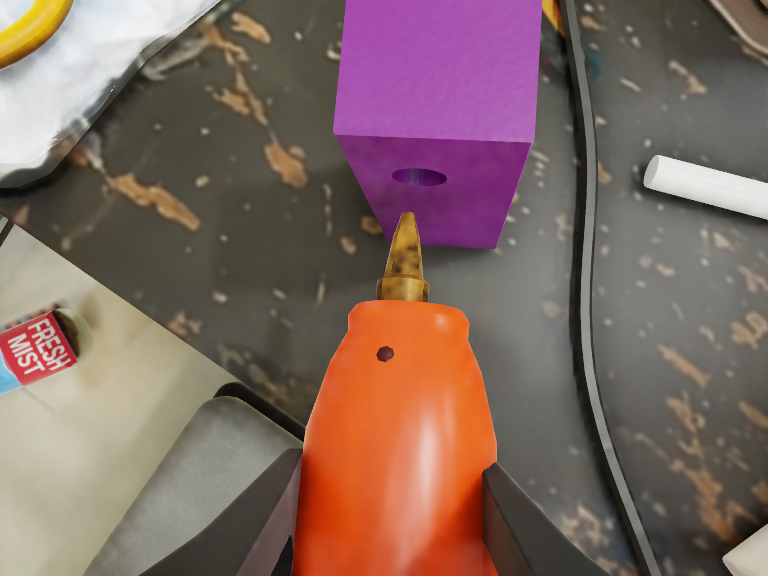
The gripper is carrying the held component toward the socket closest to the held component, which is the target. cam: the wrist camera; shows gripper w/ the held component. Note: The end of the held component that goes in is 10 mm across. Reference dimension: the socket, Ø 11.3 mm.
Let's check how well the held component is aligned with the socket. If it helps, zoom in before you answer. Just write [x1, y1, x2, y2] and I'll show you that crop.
[220, 60, 530, 370]
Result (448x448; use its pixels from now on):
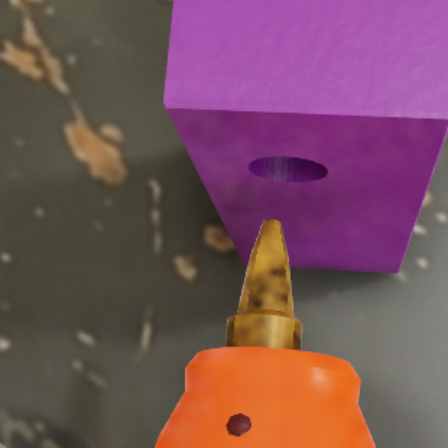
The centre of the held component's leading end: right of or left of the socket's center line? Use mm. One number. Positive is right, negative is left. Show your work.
Leading end at (271, 222), socket at (287, 169)
Gap along the axis ≈ 8.7 mm
Pushed straight in, it lands at (277, 160)
Its miss has a component of 11.5 px left
Scale that way ≈ 7.23 px/mm
Offset = 11.5 / 7.23 = 1.6 mm
=> -1.6
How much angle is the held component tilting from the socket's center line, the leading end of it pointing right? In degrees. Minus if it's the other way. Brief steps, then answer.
Leading end at (271, 222)
20 mm back along its center line: (261, 367)
If it were straight, that would be at (259, 369)
The difference has a component of 1.8 px right
At about 7.62 px/mm, that's 1.8 / 7.62 = 0.2 mm
Its tail end leans asin(0.2 / 20) = 1° that way, so its leading end points left
=> -1
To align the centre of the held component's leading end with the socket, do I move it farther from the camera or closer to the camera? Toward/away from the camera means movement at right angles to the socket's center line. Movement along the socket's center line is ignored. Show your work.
Leading end at (271, 222), socket at (287, 169)
Gap along the axis ≈ 8.7 mm
Pushed straight in, it lands at (277, 160)
Its miss has a component of 8.6 px closer to the camera
Scale that way ≈ 2.29 px/mm
Offset = 8.6 / 2.29 = 3.8 mm
=> farther
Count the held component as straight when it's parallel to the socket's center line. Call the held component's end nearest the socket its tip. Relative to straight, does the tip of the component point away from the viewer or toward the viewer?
away
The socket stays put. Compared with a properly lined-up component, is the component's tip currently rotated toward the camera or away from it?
The tip is rotated 5° away from the camera.
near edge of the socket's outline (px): (289, 156)
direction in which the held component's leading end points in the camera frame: [0.08, -0.98, 0.21]
